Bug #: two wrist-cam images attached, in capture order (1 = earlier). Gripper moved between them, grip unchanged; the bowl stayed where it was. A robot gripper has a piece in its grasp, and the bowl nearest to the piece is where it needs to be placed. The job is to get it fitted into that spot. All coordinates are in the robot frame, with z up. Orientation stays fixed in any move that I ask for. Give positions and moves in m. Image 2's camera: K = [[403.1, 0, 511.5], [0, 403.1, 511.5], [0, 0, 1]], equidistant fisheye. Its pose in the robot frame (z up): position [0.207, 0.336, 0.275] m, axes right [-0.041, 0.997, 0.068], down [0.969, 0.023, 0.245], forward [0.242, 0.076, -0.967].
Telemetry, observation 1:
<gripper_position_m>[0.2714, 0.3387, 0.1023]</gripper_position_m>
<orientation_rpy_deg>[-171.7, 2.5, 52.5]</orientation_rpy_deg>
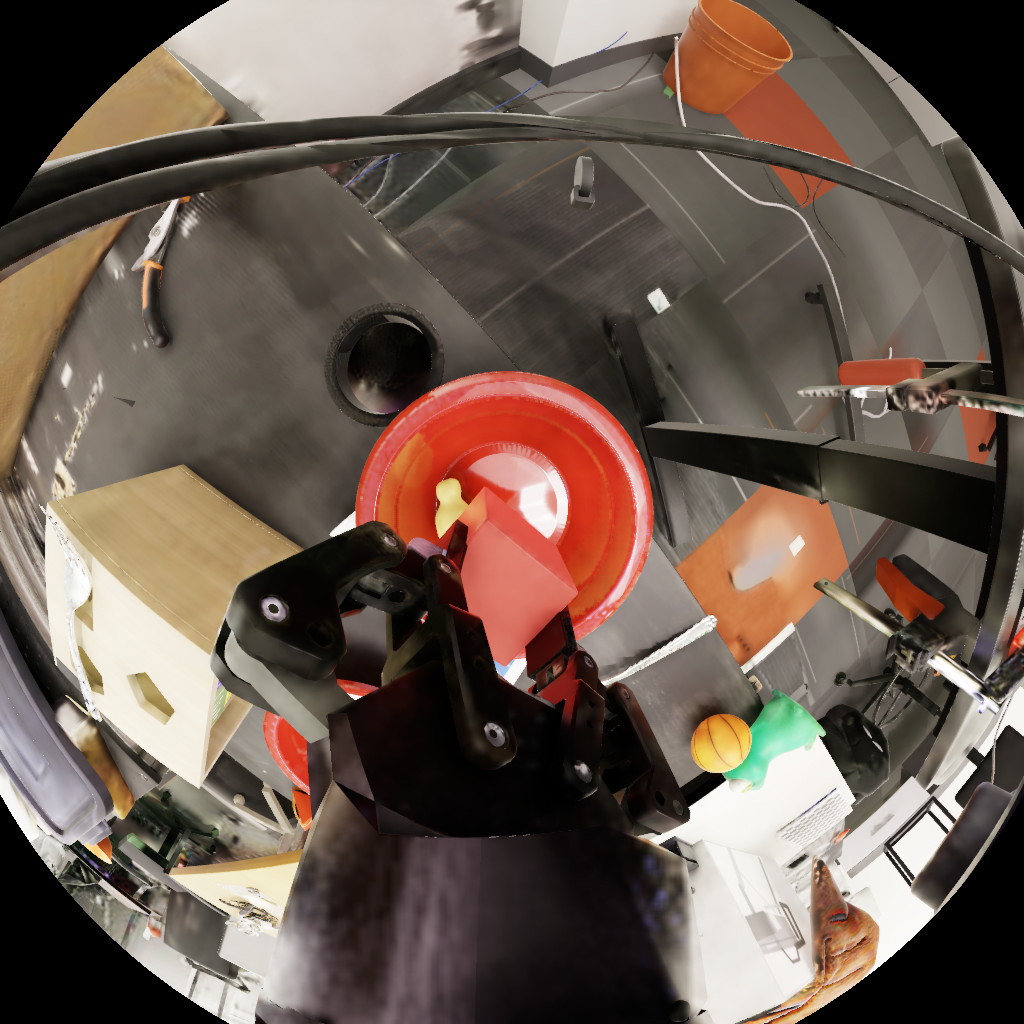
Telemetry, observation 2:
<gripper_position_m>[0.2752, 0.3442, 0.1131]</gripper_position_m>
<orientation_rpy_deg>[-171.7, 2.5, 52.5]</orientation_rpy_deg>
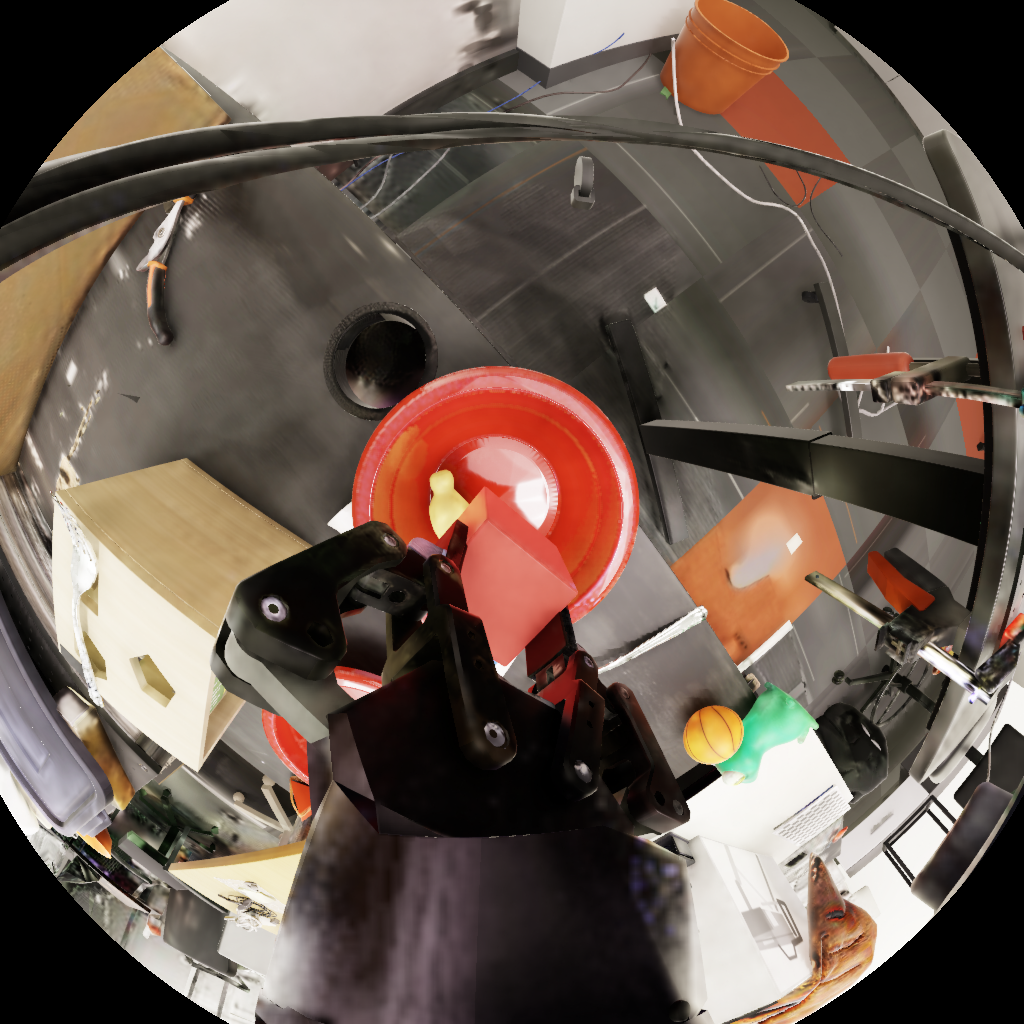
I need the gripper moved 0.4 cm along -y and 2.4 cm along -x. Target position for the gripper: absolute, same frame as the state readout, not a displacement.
[0.2512, 0.3402, 0.1131]

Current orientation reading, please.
[-171.7, 2.5, 52.5]

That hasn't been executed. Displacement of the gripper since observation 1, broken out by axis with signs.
[0.0038, 0.0055, 0.0108]
